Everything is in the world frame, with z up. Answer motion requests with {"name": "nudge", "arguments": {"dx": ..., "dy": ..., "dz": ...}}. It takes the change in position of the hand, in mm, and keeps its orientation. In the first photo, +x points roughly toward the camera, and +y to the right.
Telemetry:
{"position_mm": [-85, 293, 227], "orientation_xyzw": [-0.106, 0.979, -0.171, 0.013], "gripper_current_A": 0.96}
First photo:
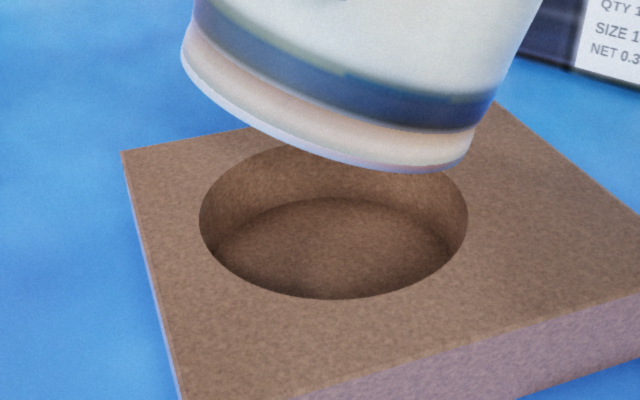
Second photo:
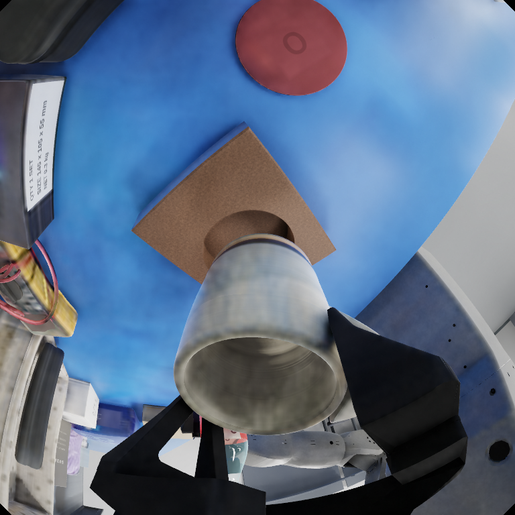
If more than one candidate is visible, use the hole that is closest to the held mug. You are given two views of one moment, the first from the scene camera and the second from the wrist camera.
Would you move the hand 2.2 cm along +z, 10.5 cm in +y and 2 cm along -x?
{"name": "nudge", "arguments": {"dx": -20, "dy": 105, "dz": 22}}

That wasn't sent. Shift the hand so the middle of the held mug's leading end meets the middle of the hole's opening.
{"name": "nudge", "arguments": {"dx": -4, "dy": 2, "dz": -41}}
